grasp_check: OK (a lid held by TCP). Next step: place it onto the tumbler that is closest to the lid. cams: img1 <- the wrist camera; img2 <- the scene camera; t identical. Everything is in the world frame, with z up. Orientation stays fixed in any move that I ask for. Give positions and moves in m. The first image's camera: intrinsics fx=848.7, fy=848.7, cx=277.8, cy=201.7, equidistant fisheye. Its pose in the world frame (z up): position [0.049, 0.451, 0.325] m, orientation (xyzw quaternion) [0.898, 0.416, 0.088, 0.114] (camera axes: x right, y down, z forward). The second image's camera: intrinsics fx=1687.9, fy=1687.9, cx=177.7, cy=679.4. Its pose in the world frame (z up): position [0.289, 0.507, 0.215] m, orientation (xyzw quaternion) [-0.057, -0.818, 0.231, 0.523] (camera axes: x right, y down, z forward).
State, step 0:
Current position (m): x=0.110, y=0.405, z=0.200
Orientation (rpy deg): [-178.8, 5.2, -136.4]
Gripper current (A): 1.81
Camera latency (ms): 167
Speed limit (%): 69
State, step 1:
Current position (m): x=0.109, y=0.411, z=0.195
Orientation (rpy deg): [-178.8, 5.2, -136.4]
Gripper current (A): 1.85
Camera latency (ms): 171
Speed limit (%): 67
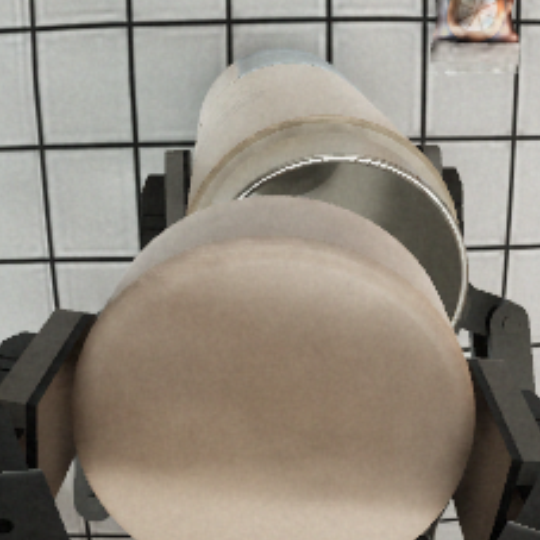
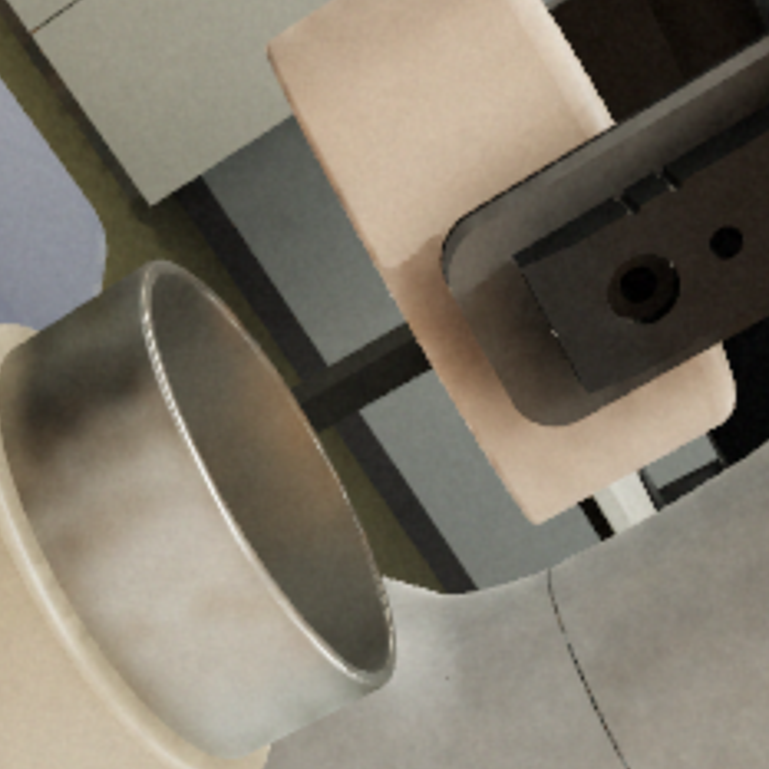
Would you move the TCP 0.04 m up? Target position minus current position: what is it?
x=0.000, y=0.000, z=0.040
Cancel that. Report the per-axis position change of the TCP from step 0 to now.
x=-0.001, y=0.006, z=-0.005
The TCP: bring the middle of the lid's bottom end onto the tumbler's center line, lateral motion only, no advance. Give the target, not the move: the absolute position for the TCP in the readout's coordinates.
x=0.113, y=0.425, z=0.195
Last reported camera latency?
171 ms
